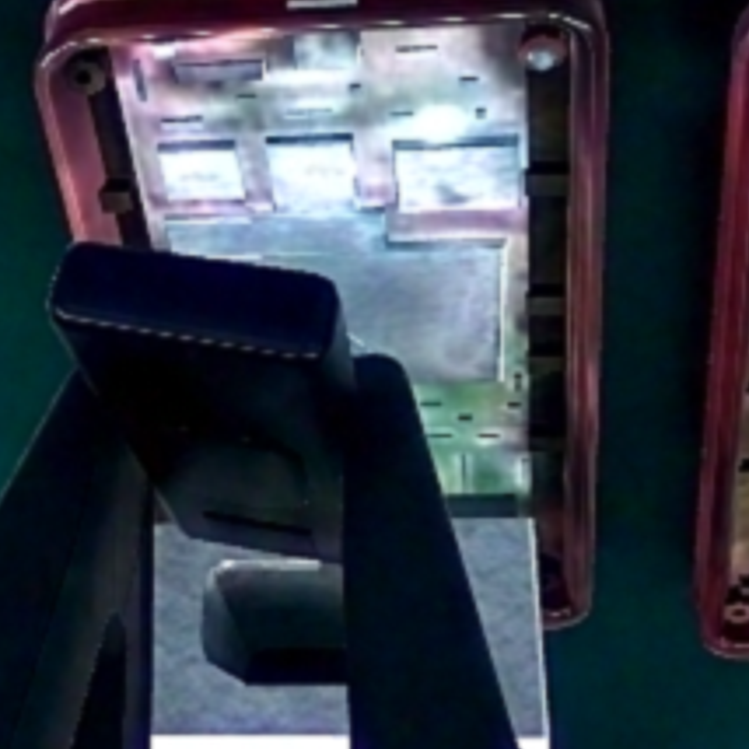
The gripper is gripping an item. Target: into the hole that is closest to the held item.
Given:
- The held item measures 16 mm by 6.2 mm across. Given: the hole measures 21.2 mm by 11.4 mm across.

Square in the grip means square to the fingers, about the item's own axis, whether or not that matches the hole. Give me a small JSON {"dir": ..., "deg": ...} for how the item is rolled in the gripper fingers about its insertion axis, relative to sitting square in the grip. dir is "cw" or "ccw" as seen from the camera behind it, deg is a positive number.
{"dir": "cw", "deg": 11}
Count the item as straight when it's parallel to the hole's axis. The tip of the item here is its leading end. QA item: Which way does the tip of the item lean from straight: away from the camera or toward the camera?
The tip leans 5° away from the camera.
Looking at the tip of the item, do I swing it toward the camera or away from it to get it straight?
Toward
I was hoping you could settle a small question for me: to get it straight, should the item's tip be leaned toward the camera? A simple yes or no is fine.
Yes
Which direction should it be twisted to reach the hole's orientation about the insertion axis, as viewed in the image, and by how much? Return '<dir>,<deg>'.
counterclockwise,11
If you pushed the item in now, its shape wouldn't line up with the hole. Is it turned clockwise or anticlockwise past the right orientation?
It's turned clockwise past it.
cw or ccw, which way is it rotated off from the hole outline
cw
